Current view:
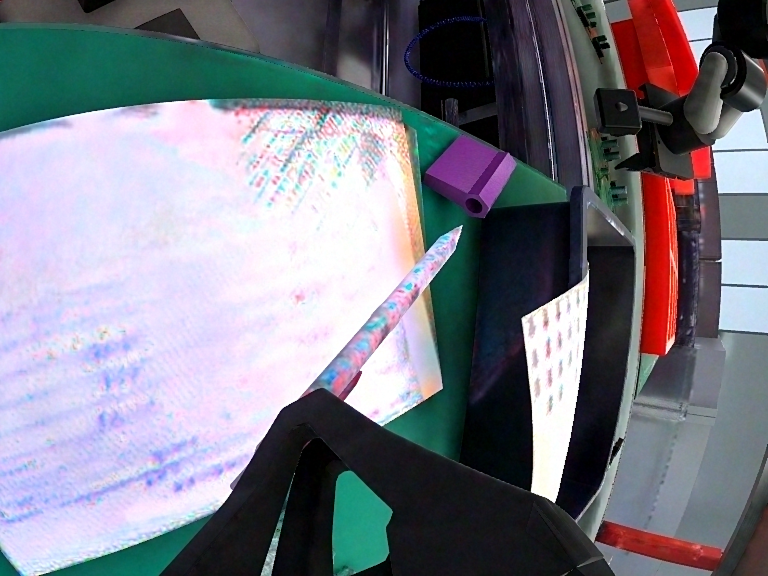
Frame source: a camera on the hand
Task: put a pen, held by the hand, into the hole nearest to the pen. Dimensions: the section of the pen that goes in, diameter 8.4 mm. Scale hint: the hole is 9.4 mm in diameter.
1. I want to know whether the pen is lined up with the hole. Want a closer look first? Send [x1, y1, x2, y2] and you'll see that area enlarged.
[410, 150, 550, 290]
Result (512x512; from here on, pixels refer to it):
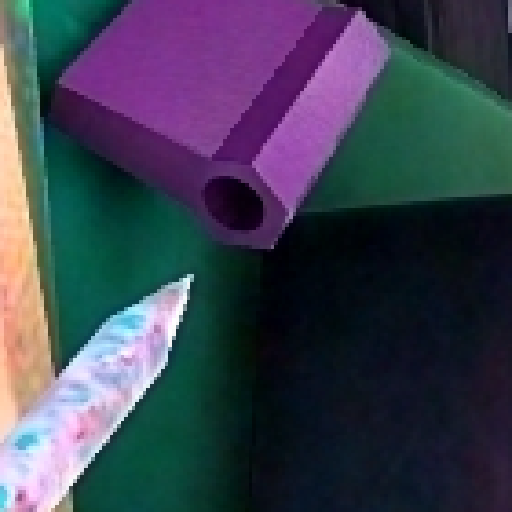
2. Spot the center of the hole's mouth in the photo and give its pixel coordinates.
(233, 204)
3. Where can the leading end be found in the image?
(189, 276)
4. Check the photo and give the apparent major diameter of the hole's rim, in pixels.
69 px
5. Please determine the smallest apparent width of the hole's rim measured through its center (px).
48 px
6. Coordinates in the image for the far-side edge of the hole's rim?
(220, 223)
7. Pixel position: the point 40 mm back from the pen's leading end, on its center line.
(35, 466)
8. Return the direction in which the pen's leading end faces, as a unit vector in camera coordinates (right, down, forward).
[0.54, -0.61, 0.58]
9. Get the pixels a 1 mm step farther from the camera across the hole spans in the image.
5.1
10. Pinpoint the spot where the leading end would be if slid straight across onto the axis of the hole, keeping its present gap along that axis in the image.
(165, 302)
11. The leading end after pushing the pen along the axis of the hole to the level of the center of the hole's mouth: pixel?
(258, 178)
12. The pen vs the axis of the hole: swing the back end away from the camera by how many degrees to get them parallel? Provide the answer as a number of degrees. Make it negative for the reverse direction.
10
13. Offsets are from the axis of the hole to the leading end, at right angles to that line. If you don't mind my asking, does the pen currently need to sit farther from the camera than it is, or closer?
farther
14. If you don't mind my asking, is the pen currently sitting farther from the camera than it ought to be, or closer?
closer
